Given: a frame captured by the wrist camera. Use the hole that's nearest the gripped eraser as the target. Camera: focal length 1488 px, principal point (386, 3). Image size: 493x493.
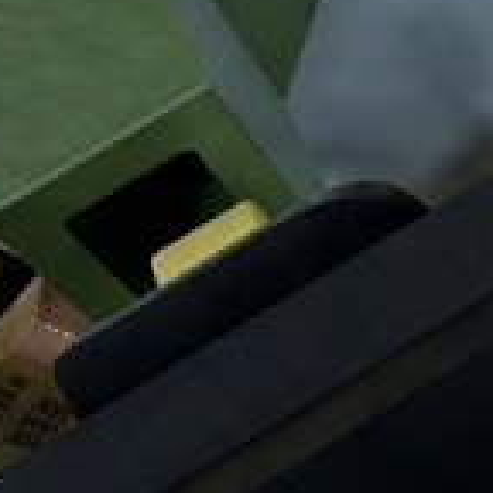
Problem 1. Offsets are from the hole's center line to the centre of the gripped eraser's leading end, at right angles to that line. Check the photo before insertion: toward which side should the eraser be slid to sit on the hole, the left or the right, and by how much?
The left, 5.4 mm

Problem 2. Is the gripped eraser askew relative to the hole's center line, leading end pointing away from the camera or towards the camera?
away

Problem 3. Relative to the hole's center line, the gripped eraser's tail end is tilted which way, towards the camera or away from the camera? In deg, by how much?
towards, 5°

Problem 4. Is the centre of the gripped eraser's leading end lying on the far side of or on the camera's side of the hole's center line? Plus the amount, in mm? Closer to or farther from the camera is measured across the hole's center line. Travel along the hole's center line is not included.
far side, 6.0 mm

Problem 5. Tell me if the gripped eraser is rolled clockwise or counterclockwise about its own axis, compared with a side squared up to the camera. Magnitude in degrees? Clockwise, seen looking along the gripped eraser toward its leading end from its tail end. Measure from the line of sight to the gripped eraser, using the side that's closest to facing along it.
counterclockwise, 11°
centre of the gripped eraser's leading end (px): (245, 280)
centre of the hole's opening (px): (180, 244)
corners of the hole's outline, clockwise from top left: (59, 223), (190, 146), (287, 262), (171, 331)
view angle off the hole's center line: 53°
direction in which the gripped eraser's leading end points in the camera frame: [-0.37, -0.58, 0.73]
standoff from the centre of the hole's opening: 4.4 mm
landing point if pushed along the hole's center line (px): (233, 253)
